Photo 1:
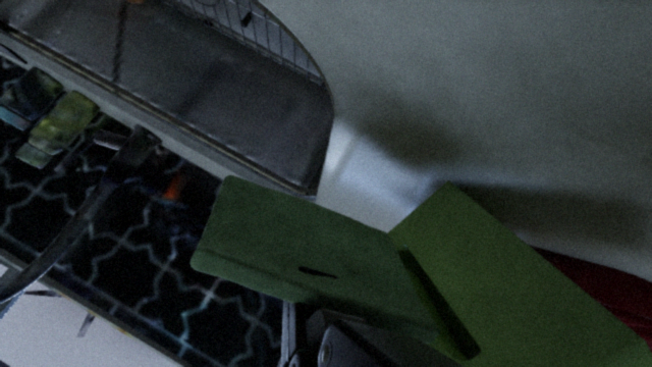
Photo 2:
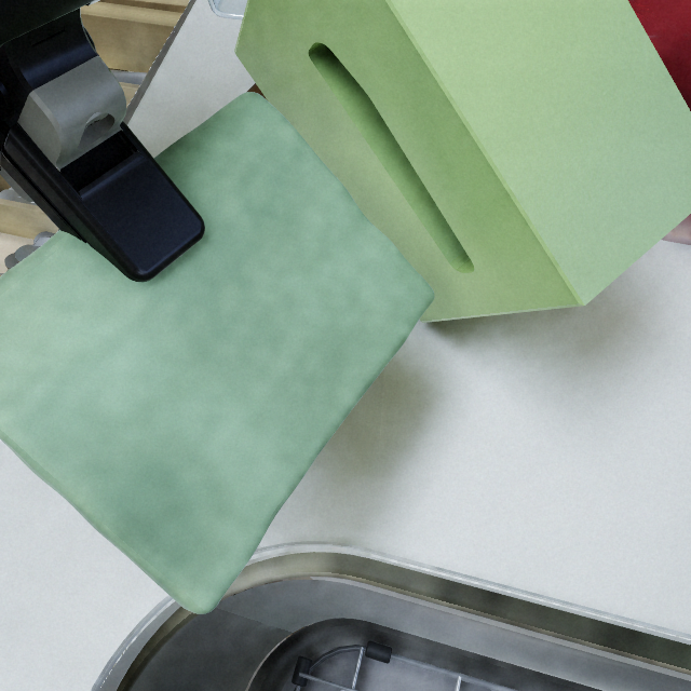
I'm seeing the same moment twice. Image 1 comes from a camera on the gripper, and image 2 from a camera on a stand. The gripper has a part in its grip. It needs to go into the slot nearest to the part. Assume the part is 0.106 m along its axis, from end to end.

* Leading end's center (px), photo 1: (406, 281)
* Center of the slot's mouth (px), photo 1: (423, 294)
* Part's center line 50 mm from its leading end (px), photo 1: (321, 252)
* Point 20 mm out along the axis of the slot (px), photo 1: (404, 280)
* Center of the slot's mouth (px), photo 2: (394, 160)
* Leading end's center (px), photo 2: (344, 195)
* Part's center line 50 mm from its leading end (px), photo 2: (233, 311)
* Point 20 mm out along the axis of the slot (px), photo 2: (341, 198)
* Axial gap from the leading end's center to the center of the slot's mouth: 18.6 mm
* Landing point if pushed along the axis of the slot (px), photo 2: (393, 159)
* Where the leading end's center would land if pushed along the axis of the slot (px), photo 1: (424, 294)
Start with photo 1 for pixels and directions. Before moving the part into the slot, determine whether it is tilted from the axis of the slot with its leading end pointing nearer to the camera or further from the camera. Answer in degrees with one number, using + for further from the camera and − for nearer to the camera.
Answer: -15
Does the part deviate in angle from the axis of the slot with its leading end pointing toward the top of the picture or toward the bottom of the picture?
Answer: Up
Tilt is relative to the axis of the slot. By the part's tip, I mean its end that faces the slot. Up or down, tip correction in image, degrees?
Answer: Down 16°
